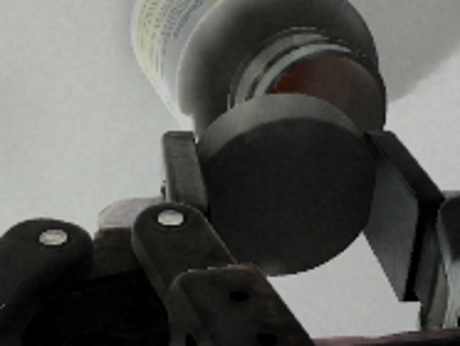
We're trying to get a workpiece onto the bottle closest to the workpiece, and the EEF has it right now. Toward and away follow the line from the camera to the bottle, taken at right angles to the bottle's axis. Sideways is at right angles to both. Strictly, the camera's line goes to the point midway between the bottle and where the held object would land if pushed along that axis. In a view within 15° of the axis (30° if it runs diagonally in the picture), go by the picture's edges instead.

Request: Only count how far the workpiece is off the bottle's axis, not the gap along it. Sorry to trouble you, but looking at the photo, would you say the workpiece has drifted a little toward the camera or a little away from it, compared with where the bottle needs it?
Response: toward

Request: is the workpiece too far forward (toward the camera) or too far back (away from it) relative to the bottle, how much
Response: too far forward, 6 mm

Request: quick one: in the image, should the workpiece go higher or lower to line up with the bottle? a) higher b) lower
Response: a

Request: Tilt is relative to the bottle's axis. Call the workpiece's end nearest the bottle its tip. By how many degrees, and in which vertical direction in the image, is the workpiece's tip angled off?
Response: 11° up
